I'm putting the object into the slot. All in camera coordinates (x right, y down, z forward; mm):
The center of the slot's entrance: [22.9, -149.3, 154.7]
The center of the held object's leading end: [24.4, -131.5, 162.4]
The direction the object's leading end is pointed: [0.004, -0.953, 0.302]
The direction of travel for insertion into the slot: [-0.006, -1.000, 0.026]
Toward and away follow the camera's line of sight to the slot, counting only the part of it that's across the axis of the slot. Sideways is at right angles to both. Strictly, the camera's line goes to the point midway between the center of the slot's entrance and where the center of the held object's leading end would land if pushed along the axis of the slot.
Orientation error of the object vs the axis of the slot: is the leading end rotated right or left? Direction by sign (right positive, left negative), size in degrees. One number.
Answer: -2
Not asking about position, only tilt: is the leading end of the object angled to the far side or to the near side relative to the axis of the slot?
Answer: Far side
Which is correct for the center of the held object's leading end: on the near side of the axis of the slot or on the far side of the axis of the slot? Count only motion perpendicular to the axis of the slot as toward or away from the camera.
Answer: Far side
